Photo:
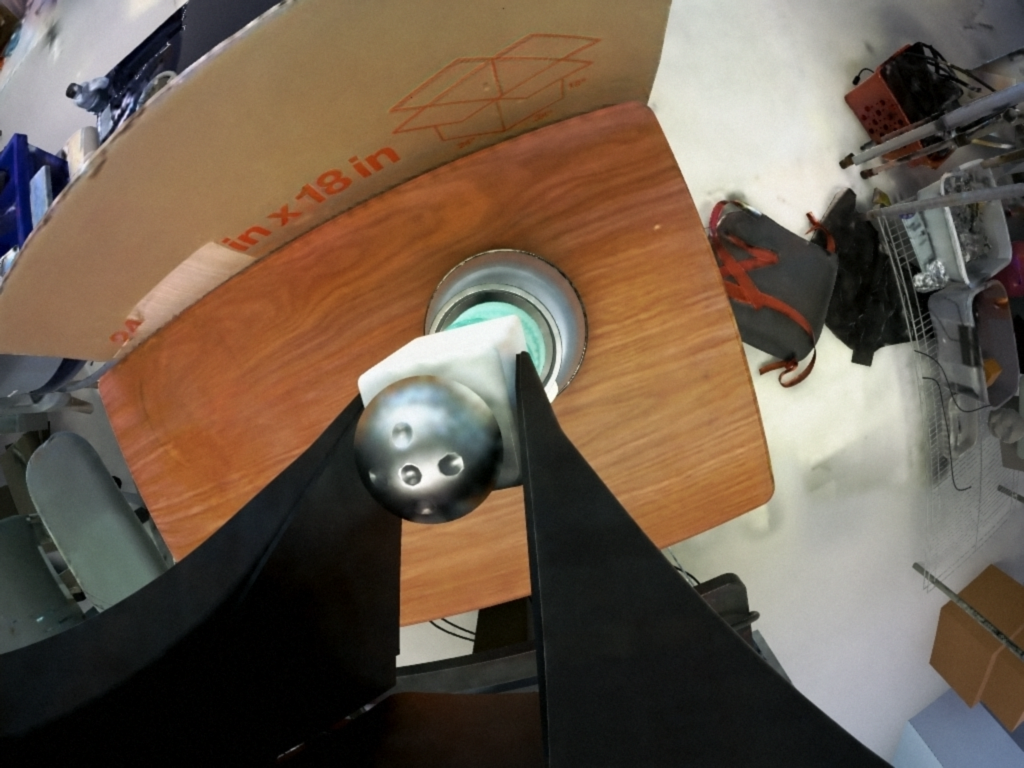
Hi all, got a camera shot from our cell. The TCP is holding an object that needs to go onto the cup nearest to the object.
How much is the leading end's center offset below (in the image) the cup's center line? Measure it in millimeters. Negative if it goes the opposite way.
0.1
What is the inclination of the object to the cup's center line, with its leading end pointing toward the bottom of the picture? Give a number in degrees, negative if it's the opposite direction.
-1
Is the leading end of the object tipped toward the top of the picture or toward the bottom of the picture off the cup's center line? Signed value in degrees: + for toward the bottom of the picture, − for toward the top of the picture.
-1
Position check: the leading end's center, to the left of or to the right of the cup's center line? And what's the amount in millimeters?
right, 0.4 mm
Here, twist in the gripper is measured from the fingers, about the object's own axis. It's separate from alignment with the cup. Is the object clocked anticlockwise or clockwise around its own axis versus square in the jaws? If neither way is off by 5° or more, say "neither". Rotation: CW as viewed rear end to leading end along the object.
anticlockwise
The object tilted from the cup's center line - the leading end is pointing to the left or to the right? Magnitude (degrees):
right, 1°
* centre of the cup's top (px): (478, 376)
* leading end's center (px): (478, 378)
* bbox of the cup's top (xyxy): [423, 319, 535, 430]
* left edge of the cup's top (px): (422, 375)
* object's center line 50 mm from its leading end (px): (448, 420)
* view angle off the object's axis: 13°
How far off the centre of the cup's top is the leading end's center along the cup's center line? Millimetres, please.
Hard to tell when looking along the axis: about 2 to 18 mm. A look from the side would help.
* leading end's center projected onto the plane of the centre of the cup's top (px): (479, 376)
